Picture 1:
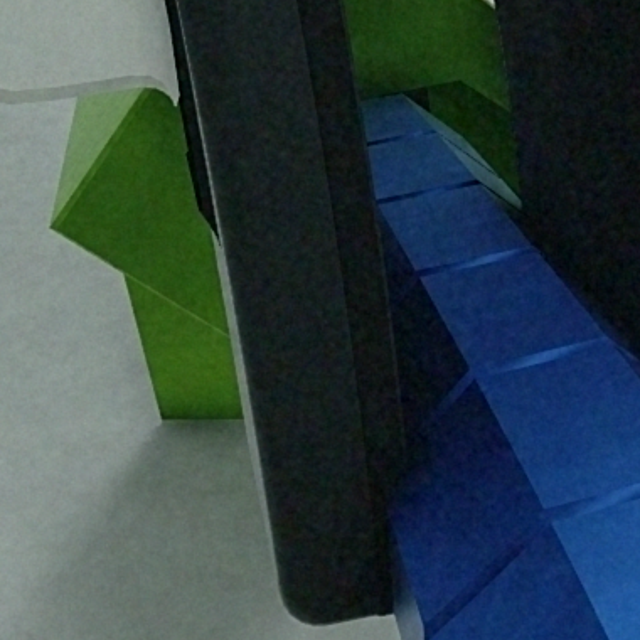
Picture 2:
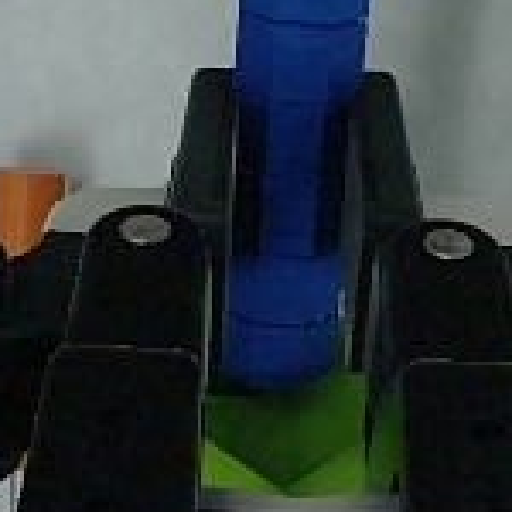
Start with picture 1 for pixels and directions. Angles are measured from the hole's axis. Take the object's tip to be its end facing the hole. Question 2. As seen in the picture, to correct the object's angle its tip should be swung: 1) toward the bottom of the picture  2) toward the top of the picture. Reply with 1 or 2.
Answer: 1

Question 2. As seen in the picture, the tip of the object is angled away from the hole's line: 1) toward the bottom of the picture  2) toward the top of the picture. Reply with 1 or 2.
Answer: 2

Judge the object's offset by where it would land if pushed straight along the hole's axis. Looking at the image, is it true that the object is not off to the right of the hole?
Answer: Yes

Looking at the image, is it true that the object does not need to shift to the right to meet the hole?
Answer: No

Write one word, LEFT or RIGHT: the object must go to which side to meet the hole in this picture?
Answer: RIGHT

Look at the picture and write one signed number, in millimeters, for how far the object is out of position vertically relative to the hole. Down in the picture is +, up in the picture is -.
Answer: -1 mm

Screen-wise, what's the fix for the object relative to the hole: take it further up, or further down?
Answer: Take it further down on the screen.
